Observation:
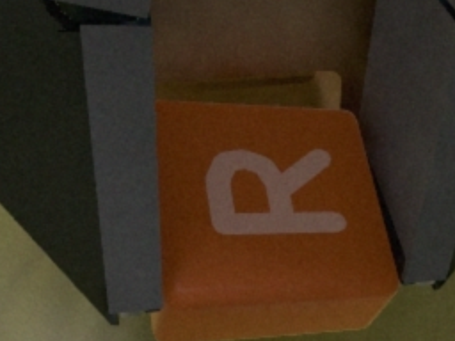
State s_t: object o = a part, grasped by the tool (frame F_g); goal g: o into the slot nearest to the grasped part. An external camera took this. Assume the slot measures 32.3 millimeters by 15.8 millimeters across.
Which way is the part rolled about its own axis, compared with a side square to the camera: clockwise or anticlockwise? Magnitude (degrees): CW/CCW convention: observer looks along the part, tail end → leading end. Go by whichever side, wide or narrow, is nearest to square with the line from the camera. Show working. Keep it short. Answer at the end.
Across its leading end, its midline runs from (137, 125) to (341, 133)
Square to the camera, that would run from (139, 146) to (347, 113)
So it's rolled about 19° clockwise
So: clockwise, 19 degrees

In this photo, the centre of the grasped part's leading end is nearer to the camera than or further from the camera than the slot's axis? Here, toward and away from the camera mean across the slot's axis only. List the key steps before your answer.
Leading end at (245, 129), slot at (240, 119)
Gap along the axis ≈ 6.8 mm
Pushed straight in, it lands at (239, 102)
Its miss has a component of 16.8 px nearer to the camera
Scale that way ≈ 5.12 px/mm
Offset = 16.8 / 5.12 = 3.3 mm
So: nearer

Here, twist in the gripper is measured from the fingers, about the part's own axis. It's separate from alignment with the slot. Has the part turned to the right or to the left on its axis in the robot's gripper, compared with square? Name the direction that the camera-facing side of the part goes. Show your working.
Across its leading end, its midline runs from (137, 125) to (341, 133)
Square in the fingers, that would run from (137, 133) to (344, 125)
So it's rolled about 7° to the right
So: right

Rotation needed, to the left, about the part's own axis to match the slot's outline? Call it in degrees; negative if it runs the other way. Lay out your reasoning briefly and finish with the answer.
Across its leading end, its midline runs from (137, 125) to (341, 133)
Matched to the slot, that would run from (137, 139) to (346, 120)
So it's rolled about 13° to the right
So: 13

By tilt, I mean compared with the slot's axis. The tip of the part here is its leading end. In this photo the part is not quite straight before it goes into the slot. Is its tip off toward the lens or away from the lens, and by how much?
Toward the lens, 15°

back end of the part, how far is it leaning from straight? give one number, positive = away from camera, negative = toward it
+15°
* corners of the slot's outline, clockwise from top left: (124, 86), (342, 69), (337, 146), (140, 167)
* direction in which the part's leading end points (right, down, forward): [-0.24, -0.87, 0.44]
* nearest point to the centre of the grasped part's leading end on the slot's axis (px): (246, 146)
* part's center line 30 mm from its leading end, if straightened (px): (281, 281)
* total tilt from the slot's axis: 15 degrees
